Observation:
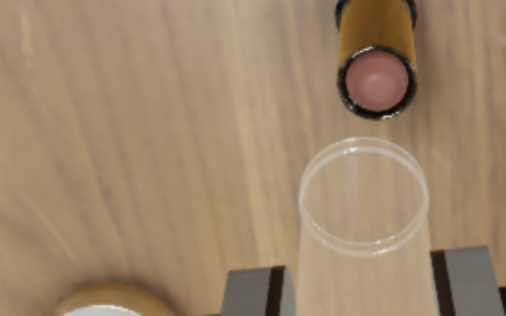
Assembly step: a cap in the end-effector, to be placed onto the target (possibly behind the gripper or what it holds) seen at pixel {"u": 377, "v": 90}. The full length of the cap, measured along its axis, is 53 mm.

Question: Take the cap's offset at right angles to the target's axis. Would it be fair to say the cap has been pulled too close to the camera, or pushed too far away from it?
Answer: pulled

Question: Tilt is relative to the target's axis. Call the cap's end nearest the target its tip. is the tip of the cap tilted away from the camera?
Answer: no

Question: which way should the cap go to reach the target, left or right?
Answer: right

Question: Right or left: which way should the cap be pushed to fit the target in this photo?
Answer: It should be pushed to the right.
